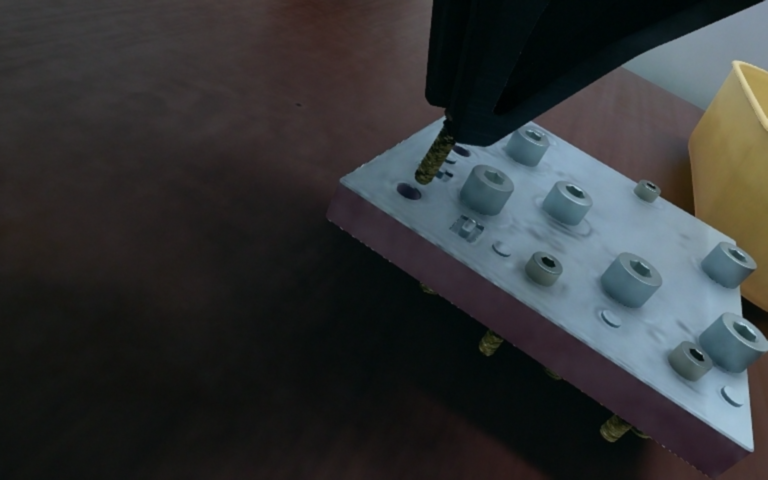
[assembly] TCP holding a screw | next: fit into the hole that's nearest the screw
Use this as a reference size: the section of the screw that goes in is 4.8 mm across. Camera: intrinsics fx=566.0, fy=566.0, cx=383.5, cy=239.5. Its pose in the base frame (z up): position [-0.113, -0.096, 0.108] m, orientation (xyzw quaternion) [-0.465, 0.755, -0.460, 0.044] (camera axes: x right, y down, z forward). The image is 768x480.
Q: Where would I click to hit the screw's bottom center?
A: (420, 180)
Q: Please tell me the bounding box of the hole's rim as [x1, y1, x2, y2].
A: [397, 183, 420, 199]
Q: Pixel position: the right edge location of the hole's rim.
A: (419, 197)
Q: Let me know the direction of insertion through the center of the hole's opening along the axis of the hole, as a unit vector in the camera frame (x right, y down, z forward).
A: [-0.36, 0.74, 0.57]
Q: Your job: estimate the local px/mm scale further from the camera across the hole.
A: 1.9
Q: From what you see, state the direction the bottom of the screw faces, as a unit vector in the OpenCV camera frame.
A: [-0.41, 0.66, 0.63]
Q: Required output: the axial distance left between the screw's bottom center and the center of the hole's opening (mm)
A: 3 mm
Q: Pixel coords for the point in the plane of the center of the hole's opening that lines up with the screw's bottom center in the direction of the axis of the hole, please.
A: (415, 190)
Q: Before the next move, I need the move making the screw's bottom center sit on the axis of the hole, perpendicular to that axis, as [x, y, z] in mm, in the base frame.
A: [-0.1, 2.8, 0.0]
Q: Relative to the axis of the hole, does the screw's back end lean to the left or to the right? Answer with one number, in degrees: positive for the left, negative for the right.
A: -4.6
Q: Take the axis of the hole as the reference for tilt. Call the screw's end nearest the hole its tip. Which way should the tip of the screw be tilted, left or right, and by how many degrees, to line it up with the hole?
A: Right, 4.6 degrees
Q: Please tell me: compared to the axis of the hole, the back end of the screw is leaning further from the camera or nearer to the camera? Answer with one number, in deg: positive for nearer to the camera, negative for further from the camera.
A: 4.4
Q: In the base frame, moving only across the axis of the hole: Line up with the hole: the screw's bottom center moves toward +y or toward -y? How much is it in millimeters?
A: +y, 3 mm
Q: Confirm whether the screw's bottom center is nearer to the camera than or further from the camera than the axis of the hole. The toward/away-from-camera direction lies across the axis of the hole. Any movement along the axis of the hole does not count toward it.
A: further
